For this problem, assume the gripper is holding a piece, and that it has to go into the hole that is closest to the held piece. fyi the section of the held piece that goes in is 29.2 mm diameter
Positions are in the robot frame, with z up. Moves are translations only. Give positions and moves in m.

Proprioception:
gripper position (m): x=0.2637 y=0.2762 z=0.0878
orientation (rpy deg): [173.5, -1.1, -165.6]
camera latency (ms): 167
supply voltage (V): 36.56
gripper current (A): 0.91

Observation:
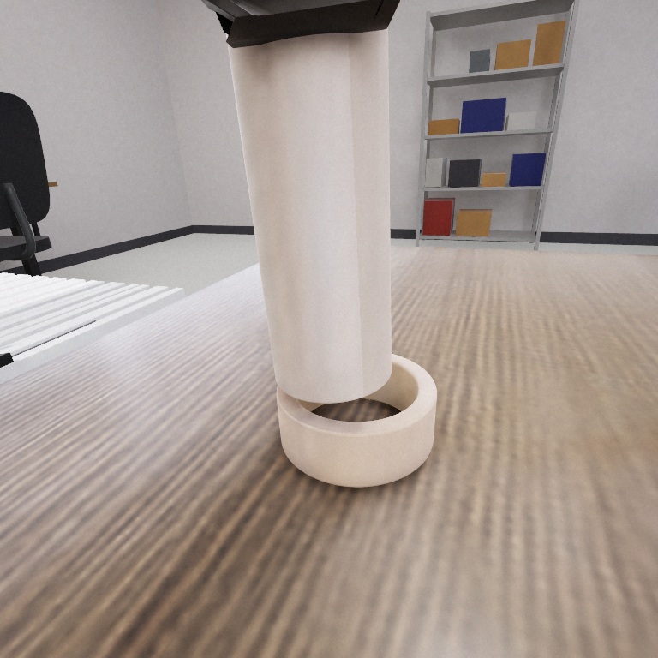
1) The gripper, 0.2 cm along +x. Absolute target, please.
x=0.2657 y=0.2762 z=0.0878

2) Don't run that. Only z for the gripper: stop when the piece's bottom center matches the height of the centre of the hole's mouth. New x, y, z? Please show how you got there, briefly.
Now at x=0.2637 y=0.2762 z=0.0878
Move by x=0.0000 y=0.0000 z=-0.0037
x: 0.2637 + 0.0000 = 0.2637
y: 0.2762 + 0.0000 = 0.2762
z: 0.0878 - 0.0037 = 0.0841
=> x=0.2637 y=0.2762 z=0.0841
